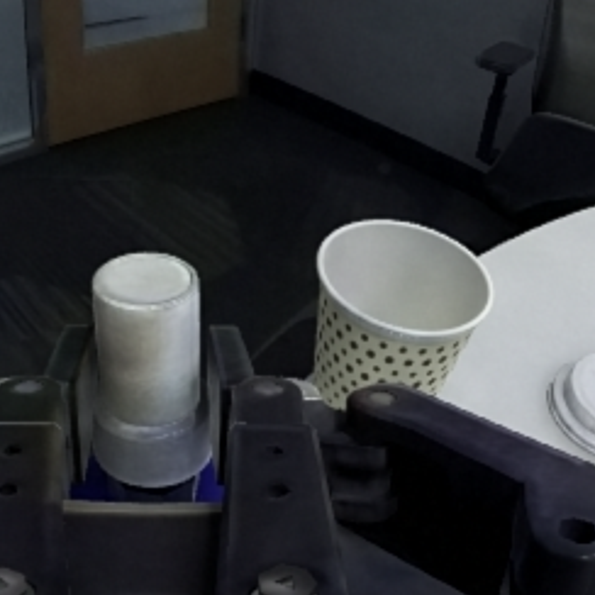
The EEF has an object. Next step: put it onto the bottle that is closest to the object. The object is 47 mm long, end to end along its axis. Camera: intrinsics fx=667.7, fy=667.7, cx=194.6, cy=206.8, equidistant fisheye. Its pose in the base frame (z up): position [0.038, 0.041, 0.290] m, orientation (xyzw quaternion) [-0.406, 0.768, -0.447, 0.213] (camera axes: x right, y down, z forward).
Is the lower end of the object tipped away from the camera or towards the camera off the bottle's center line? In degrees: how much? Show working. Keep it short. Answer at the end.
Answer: Lower end at (153, 443)
30 mm back along its center line: (148, 345)
If it were straight, that would be at (152, 353)
The difference has a component of 8.7 px away from the camera
At about 3.2 px/mm, that's 8.7 / 3.2 = 2.7 mm
Its tail end leans asin(2.7 / 30) = 5° that way, so its lower end points towards the camera
=> Towards, 5 degrees

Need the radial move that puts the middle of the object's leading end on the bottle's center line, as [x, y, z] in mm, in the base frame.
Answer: [-0.2, 0.1, 0.0]

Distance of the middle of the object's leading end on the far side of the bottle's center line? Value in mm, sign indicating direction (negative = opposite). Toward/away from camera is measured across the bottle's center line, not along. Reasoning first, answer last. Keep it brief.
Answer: Lower end at (153, 443), bottle at (153, 458)
Gap along the axis ≈ 5.6 mm
Pushed straight on, it lands at (153, 457)
Its miss has a component of 0.8 px away from the camera
Scale that way ≈ 3.16 px/mm
Offset = 0.8 / 3.16 = 0.3 mm
=> 0.3

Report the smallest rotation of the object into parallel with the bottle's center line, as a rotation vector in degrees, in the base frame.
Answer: [-1, -5, 0]

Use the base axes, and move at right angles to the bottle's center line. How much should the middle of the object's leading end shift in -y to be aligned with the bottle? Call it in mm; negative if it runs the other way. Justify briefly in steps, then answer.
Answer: Move right ≈ 0.0 mm, along [-0.54, -0.84, 0.00]
Move away from the camera ≈ -0.3 mm, along [0.84, -0.54, 0.00]
y: 0.0 × -0.84 + -0.3 × -0.54 = 0.2 mm
=> -0.2
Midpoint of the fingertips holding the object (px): (151, 364)
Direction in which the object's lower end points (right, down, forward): [0.00, 0.90, 0.43]
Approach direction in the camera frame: [-0.04, 0.86, 0.51]
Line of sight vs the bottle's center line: 38 degrees
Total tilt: 5 degrees
